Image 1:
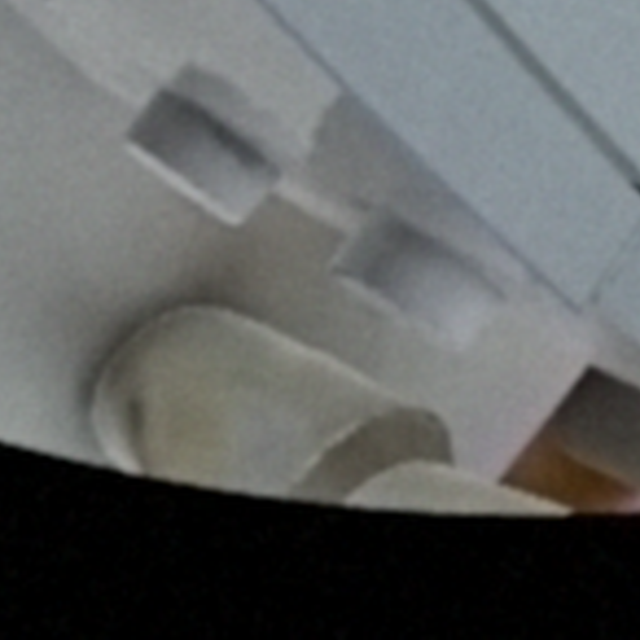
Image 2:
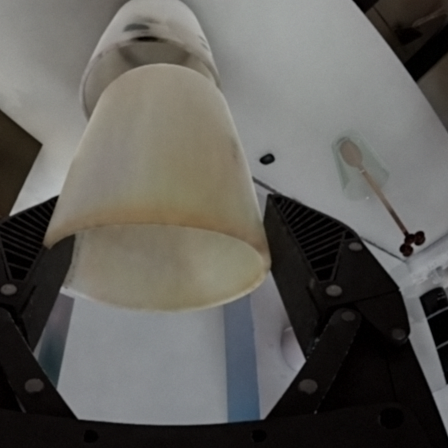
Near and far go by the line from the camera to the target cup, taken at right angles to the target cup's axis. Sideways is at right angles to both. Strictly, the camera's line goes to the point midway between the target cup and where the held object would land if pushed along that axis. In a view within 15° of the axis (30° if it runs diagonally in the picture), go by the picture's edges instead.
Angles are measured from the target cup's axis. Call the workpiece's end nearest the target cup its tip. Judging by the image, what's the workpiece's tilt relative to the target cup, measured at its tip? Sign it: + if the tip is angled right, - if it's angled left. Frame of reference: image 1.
-2.5°

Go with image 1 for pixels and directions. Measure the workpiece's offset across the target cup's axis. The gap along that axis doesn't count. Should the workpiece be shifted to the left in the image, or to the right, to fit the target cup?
It should be shifted to the right.

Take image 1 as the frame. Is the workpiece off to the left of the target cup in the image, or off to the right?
It's off to the left.

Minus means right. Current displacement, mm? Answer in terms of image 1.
7.2 mm
